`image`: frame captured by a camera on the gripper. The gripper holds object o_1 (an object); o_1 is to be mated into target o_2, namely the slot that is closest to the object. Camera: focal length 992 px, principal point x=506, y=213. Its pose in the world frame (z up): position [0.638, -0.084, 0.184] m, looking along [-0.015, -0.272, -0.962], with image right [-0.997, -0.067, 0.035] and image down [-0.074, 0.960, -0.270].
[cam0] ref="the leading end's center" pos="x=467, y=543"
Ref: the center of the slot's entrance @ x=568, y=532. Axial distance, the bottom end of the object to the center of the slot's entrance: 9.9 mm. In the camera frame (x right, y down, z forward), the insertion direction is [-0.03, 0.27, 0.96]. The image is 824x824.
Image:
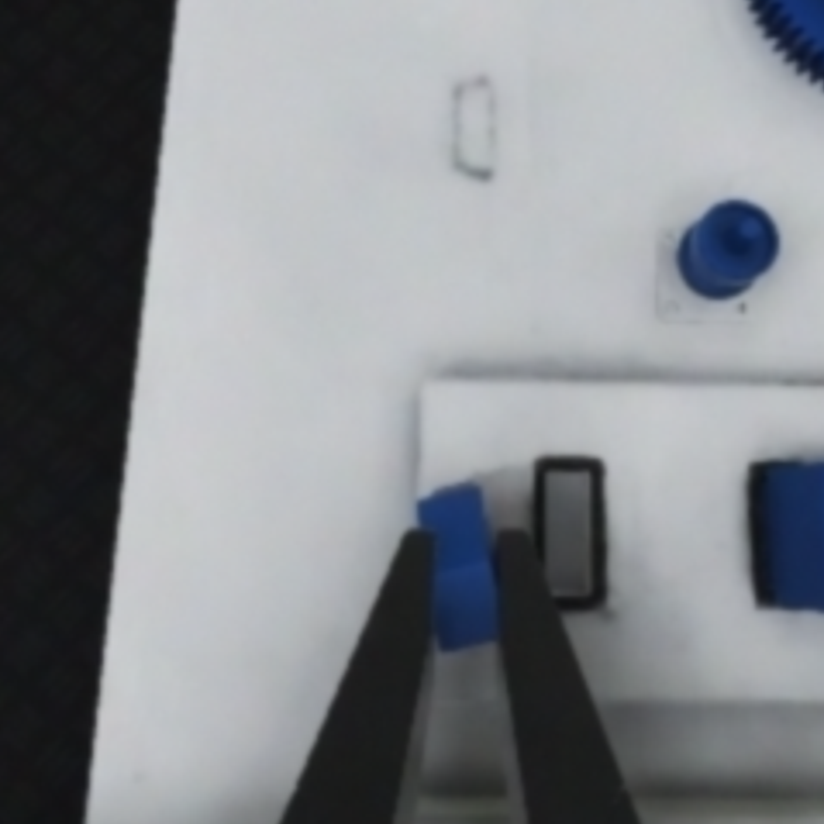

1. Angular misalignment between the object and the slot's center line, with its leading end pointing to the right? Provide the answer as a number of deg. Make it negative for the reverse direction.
0

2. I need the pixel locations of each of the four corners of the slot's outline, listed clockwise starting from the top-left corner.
x=545, y=470, x=591, y=471, x=592, y=596, x=545, y=596

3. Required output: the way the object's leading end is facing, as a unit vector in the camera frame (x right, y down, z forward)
[-0.03, 0.04, 1.00]

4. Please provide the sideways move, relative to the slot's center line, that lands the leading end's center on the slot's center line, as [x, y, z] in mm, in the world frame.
[-16.3, -2.3, 0.0]

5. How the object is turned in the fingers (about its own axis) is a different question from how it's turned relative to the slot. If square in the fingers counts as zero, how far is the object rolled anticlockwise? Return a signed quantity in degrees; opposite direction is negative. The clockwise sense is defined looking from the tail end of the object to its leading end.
15

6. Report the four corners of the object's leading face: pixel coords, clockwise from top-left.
x=433, y=489, x=473, y=479, x=502, y=597, x=461, y=608

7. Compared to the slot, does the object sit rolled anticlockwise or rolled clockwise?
anticlockwise

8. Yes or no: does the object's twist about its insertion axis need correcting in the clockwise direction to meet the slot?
Yes

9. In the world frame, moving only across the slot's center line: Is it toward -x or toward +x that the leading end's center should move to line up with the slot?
-x

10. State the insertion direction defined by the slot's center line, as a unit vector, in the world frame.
[0.00, 0.00, -1.00]

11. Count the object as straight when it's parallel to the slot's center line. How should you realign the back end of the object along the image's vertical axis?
Tilt it up

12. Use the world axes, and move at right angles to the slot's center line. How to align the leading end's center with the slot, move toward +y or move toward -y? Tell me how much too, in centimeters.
-y, 0.23 cm

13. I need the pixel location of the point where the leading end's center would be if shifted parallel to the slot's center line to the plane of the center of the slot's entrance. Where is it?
x=467, y=540

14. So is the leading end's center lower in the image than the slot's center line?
yes

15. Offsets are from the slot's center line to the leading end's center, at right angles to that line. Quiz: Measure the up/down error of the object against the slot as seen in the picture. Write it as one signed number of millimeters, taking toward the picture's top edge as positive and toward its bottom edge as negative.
-1.2 mm

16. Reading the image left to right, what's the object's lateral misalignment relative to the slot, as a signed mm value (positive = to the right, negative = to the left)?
-16.4 mm

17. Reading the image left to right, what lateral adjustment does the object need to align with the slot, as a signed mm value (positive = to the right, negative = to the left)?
+16.4 mm

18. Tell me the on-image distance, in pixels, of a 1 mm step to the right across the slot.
6.1
